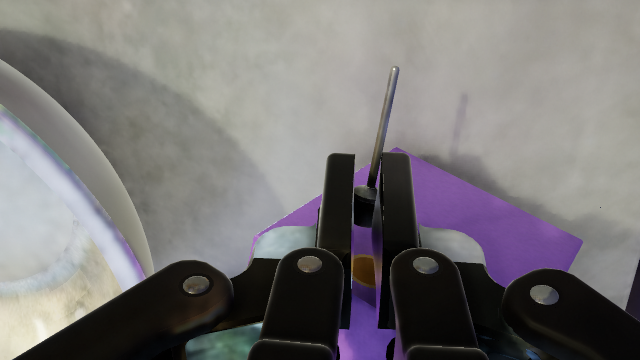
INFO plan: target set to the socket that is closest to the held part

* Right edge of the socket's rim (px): [390, 278]

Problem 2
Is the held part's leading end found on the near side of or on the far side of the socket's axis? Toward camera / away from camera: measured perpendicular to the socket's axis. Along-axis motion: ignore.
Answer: Far side

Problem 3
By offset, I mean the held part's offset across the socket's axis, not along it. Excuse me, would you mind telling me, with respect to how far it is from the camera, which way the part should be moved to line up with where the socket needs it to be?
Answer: Nearer the camera
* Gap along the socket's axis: 10 mm
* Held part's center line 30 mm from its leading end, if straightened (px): [399, 111]
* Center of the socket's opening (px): [370, 271]
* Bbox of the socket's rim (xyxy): [349, 257, 391, 285]
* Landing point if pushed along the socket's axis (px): [352, 255]

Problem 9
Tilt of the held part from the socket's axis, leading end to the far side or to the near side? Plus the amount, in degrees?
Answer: Near side, 8°
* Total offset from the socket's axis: 6 mm
